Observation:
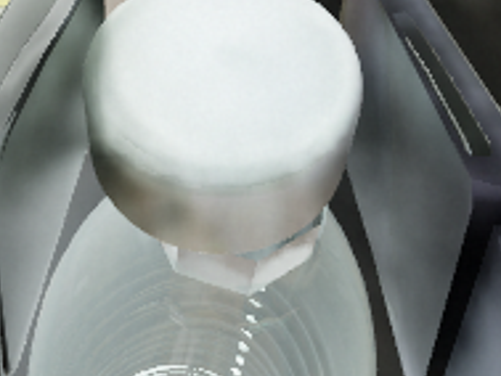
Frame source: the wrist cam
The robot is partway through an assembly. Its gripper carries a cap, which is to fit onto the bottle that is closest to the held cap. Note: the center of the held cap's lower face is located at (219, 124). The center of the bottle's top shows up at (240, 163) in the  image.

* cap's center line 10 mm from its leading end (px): (223, 66)
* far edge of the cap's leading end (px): (237, 34)
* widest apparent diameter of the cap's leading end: 257 px
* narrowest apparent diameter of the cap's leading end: 222 px
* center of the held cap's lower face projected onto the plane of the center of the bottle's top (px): (211, 178)

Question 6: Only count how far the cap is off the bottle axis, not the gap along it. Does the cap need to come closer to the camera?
No.

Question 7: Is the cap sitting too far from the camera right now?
No

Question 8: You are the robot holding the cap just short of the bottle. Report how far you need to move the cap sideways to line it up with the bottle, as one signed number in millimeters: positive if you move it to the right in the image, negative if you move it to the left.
+3 mm

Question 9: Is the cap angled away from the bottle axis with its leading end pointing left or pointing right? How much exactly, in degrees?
right, 3°

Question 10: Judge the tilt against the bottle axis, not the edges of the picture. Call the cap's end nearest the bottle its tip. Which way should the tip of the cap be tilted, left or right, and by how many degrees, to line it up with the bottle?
Left, 3 degrees
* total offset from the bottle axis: 4 mm
